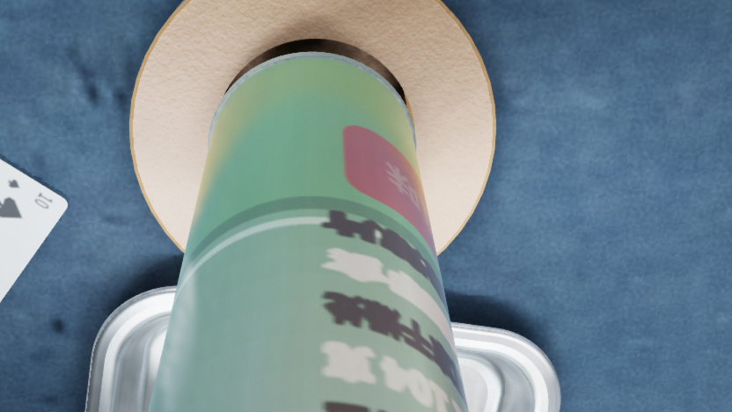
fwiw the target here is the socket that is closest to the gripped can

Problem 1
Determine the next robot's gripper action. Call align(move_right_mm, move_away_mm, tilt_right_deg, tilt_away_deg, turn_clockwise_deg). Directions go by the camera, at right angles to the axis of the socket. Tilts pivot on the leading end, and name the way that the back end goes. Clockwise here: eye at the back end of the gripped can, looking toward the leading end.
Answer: align(1.2, 1.2, 2, -10, 0)
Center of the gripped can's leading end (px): (312, 148)
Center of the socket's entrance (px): (315, 137)
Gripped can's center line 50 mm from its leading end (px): (312, 225)
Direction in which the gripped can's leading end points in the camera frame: [-0.06, -0.45, 0.89]
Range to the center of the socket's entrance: 33.8 cm
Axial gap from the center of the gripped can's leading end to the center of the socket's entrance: 1.73 cm
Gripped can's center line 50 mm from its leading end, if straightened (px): (315, 198)
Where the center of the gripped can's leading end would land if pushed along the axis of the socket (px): (312, 134)
